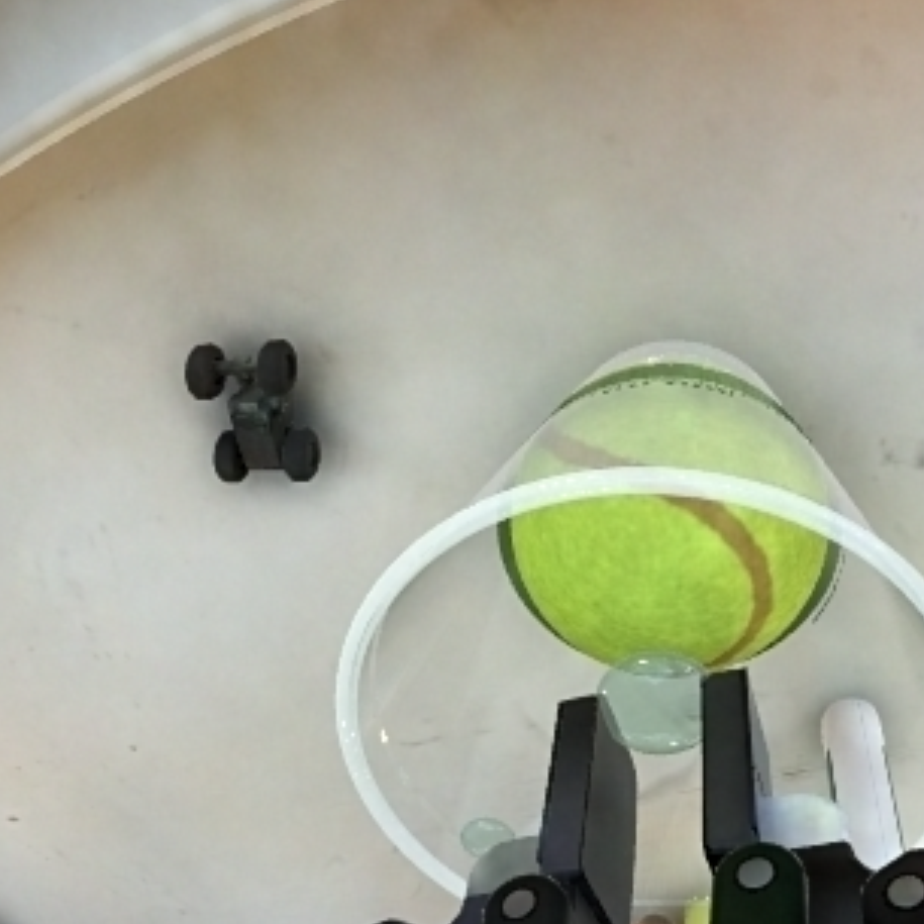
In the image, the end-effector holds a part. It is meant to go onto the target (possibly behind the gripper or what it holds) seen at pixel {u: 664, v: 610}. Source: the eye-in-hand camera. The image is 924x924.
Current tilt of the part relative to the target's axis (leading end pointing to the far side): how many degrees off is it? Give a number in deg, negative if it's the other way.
-1

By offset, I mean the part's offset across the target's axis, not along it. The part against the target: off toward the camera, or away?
away
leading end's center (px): (659, 692)
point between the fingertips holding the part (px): (668, 725)
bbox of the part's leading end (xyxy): [598, 644, 719, 735]
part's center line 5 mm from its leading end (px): (658, 712)
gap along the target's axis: 18 mm
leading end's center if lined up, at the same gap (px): (661, 673)
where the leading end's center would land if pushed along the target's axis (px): (663, 628)
